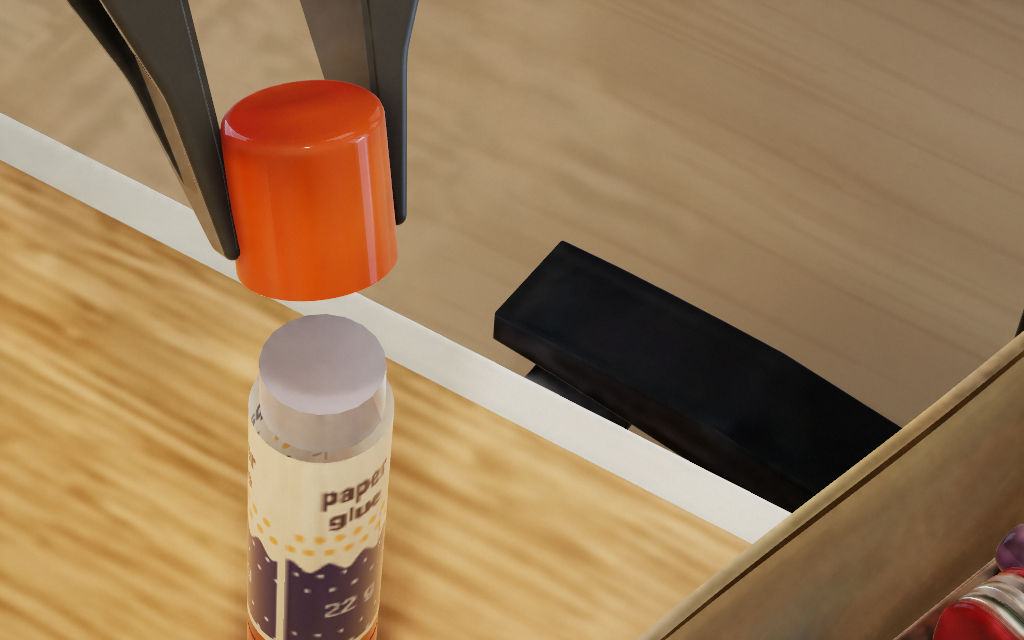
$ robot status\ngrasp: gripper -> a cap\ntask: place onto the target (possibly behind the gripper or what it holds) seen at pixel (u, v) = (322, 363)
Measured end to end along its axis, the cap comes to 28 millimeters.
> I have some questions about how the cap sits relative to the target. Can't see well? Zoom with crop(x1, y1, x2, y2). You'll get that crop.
crop(60, 20, 520, 480)
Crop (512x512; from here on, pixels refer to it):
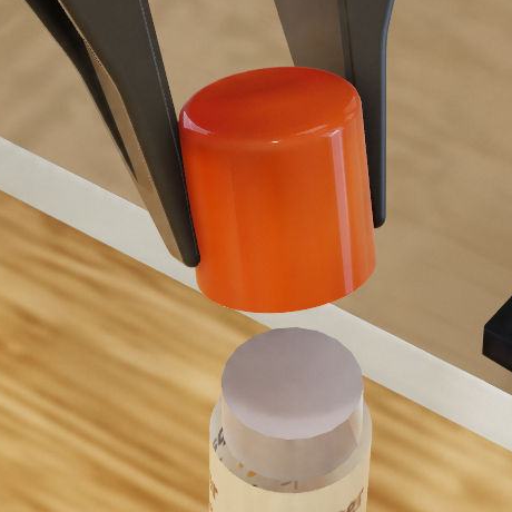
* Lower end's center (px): (286, 270)
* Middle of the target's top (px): (292, 382)
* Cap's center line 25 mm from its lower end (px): (266, 117)
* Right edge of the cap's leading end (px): (377, 261)
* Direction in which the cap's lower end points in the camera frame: [0.08, 0.87, 0.49]
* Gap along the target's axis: 25 mm
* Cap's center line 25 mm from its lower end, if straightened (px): (287, 157)
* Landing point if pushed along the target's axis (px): (286, 372)
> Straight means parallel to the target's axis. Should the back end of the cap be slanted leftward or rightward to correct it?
It should be slanted rightward.
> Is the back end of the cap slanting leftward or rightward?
It slants leftward.
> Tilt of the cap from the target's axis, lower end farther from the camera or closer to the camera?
Closer
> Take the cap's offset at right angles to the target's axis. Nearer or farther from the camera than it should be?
farther
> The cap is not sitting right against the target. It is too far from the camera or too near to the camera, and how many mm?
Too far from the camera, by 2 mm.
